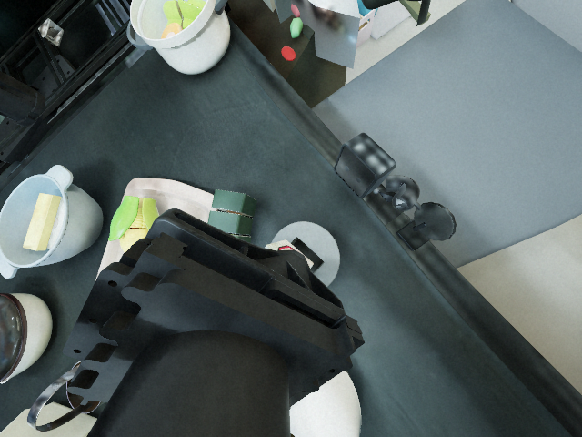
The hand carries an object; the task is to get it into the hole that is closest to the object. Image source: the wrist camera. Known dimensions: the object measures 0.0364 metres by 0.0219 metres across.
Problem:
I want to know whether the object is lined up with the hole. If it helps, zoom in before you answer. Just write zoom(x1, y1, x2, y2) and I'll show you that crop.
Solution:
zoom(230, 200, 330, 300)
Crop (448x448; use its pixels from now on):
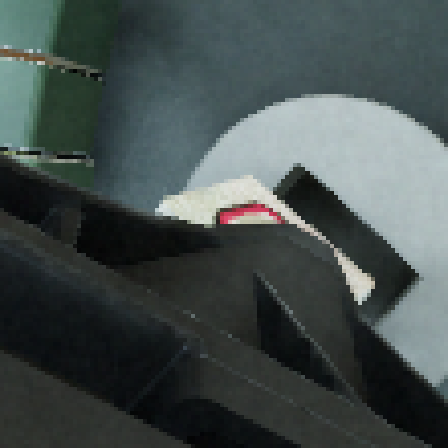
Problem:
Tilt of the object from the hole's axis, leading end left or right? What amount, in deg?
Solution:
Unclear from this view: somewhere between 5 degrees left and 34 degrees right. A closer look or another angle would help.
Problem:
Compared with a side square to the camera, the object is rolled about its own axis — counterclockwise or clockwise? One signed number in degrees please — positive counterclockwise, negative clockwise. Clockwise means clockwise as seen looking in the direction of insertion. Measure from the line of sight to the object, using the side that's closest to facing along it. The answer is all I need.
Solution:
25
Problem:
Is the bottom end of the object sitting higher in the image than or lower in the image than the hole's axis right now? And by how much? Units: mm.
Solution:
lower, 2 mm
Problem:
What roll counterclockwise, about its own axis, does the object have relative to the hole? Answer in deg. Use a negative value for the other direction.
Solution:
5
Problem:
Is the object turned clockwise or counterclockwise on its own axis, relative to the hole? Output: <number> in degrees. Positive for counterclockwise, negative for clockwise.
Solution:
5
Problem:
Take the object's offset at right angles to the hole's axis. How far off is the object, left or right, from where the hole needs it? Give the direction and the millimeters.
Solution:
8 mm left
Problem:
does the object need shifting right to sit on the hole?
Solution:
yes
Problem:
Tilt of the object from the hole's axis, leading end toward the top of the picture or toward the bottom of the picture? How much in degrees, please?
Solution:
Can't tell exactly from this view: probably between 28 degrees up and 10 degrees down. A closer look or another angle would help.
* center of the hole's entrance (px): (325, 255)
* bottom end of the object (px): (286, 264)
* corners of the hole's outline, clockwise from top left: (298, 160), (424, 276), (353, 353), (232, 235)
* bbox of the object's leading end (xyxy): [203, 175, 376, 356]
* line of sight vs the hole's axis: 9 degrees
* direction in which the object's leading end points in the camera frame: [0.43, -0.02, 0.90]
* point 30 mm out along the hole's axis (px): (305, 267)
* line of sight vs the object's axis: 28 degrees
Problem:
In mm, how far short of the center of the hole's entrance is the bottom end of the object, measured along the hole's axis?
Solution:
Can't tell exactly when looking along the axis: probably 0 to 12 mm. A look from the side would help.
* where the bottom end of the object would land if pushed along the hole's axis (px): (291, 261)
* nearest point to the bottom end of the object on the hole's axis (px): (321, 257)
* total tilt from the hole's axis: 16 degrees
